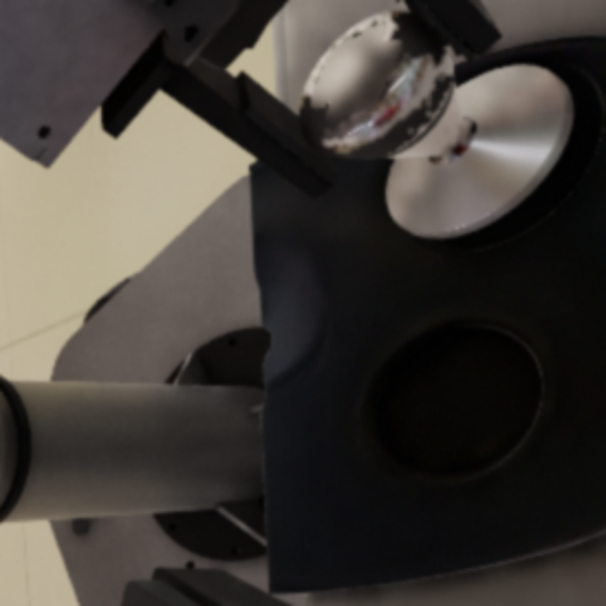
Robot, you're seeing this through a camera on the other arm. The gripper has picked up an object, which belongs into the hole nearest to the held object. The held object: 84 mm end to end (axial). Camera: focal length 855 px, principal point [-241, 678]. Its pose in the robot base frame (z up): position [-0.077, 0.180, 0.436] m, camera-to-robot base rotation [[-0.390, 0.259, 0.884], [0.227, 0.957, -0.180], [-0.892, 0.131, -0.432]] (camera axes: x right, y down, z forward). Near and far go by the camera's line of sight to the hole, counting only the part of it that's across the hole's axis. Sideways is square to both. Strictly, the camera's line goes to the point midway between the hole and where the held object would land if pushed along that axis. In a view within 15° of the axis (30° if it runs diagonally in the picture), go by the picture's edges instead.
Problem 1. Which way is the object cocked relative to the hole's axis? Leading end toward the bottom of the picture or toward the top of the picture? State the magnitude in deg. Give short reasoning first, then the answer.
Leading end at [476, 157]
50 mm back along its center line: [405, 110]
If it were straight, that would be at [403, 139]
The difference has a component of 29.3 px toward the top of the picture
At about 3.71 px/mm, that's 29.3 / 3.71 = 7.9 mm
Its back end leans asin(7.9 / 50) = 9° that way, so its leading end points toward the bottom of the picture
Answer: 9 deg down
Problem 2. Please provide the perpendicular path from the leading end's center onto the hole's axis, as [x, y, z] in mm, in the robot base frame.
[-0.4, -0.2, 0.0]
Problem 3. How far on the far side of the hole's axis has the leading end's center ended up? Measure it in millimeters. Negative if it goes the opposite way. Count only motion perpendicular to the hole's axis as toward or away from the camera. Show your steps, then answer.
Leading end at [476, 157], hole at [489, 159]
Gap along the axis ≈ 9.0 mm
Pushed straight in, it lands at [488, 160]
Its miss has a component of 0.1 px further from the camera
Scale that way ≈ 2.55 px/mm
Offset = 0.1 / 2.55 = 0.0 mm
Answer: 0.0
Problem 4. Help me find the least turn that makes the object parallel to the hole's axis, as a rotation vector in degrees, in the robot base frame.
[-10, 4, 0]
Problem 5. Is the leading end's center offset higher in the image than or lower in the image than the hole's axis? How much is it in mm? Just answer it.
0.4 mm lower
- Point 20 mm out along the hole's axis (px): [462, 152]
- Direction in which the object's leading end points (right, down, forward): [0.89, 0.06, 0.45]
